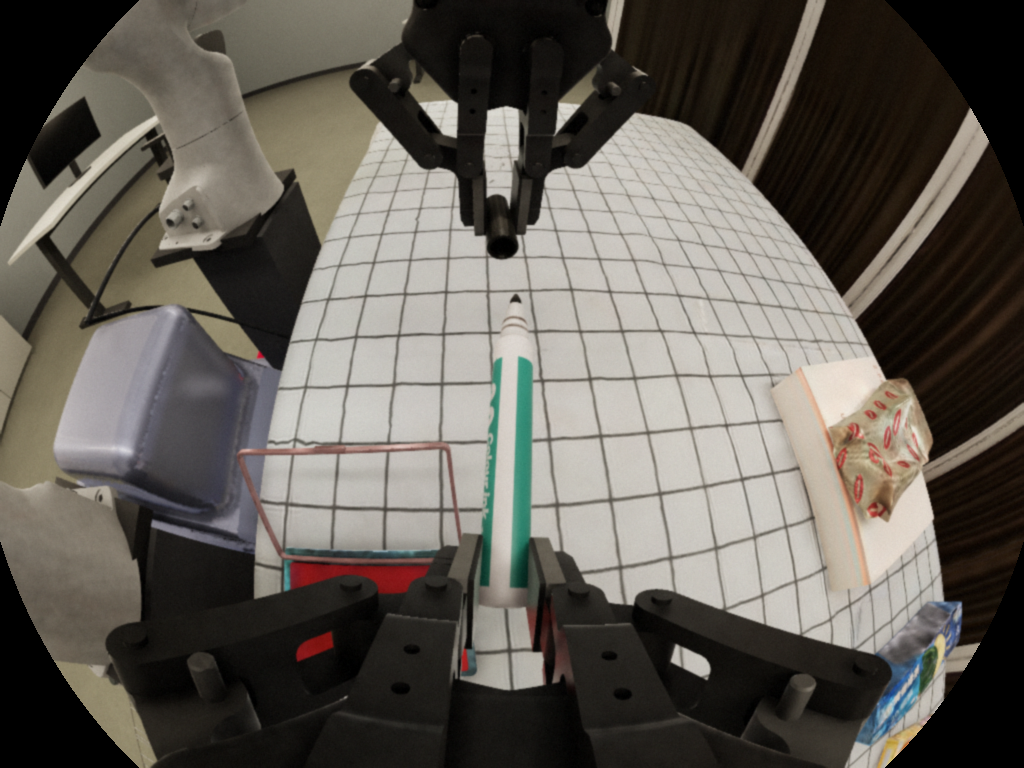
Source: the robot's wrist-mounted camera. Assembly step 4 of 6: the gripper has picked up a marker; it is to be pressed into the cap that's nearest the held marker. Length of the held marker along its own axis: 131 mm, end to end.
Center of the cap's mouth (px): (502, 248)
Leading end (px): (516, 294)
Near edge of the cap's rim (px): (501, 238)
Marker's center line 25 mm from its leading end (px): (514, 336)
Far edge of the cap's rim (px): (504, 257)
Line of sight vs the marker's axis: 45°
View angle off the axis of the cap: 39°
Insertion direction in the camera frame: [-0.11, -0.86, 0.50]
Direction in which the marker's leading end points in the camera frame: [0.04, -0.86, 0.51]
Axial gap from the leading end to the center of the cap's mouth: 25.9 mm
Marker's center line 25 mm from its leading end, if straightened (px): (522, 336)
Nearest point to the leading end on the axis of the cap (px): (508, 283)
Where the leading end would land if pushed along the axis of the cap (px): (510, 259)
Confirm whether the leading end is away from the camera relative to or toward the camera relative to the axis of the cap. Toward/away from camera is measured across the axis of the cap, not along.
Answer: Away
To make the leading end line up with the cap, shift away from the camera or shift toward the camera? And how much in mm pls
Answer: 8.1 mm toward
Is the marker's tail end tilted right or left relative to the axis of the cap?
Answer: Left
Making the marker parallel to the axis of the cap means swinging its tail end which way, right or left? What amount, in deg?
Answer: 8° right
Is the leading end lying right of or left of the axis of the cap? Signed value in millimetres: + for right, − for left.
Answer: 2.7
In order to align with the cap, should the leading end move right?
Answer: No
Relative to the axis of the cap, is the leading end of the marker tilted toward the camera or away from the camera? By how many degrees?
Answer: 1° away
